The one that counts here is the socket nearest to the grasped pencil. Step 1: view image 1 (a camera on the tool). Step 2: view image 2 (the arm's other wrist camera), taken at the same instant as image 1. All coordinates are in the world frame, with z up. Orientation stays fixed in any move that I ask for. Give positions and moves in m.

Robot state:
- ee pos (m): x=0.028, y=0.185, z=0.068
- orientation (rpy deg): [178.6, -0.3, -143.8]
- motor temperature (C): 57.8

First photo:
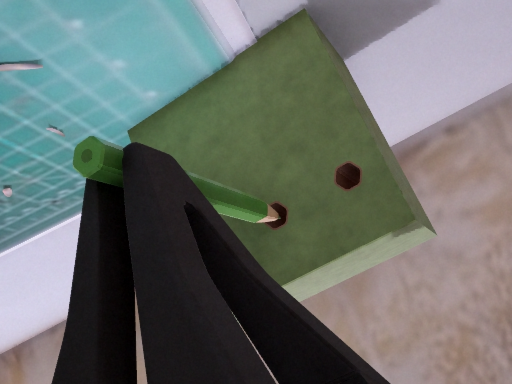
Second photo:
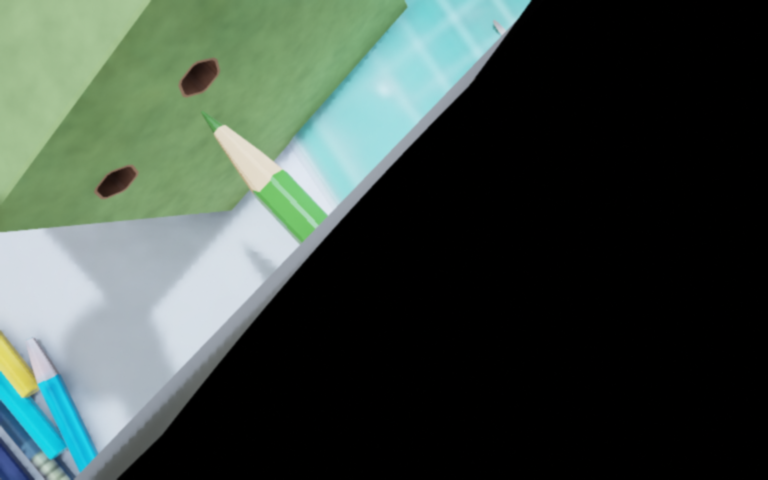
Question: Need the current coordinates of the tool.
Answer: x=0.028, y=0.185, z=0.068
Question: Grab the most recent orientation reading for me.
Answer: [178.6, -0.3, -143.8]
